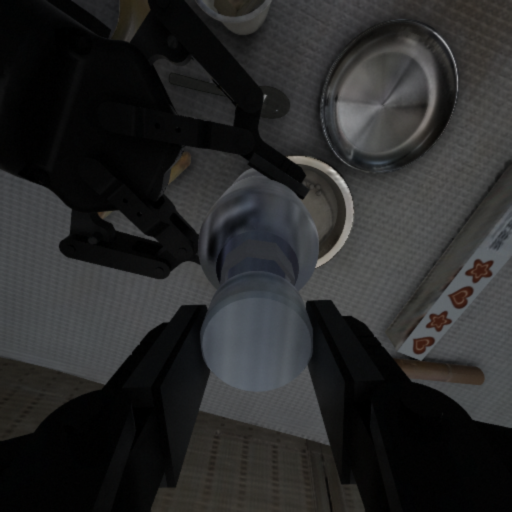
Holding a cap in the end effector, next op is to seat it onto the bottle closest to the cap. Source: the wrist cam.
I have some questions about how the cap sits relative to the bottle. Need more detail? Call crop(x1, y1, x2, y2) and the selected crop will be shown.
crop(180, 220, 350, 390)
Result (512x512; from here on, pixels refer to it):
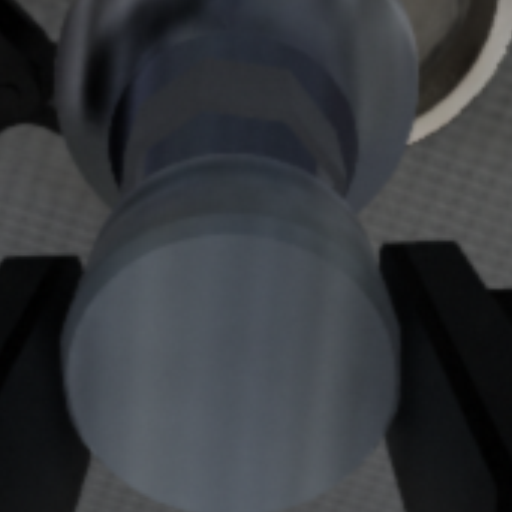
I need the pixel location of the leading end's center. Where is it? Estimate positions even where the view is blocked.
(232, 289)
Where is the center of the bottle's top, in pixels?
(229, 204)
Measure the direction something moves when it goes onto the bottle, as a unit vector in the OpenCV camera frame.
[0.03, -0.38, 0.92]
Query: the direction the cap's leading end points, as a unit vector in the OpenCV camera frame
[0.01, -0.29, 0.96]
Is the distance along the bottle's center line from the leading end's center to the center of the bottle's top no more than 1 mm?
No
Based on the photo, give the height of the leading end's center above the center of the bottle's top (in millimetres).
4.8
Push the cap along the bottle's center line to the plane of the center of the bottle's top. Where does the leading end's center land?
(233, 264)
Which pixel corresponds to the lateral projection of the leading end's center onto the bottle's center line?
(228, 227)
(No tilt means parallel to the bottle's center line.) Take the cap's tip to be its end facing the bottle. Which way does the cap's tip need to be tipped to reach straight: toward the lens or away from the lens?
Toward the lens, by 6°.
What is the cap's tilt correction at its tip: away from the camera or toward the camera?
The tip needs 6° toward the camera.
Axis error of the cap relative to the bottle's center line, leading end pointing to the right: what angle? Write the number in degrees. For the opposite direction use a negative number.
-1
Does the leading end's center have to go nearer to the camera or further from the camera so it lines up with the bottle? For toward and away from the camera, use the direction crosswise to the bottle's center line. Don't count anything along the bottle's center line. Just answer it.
Nearer
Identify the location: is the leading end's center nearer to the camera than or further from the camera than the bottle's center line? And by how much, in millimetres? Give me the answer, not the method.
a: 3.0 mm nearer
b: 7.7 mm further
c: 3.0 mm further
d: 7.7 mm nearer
b
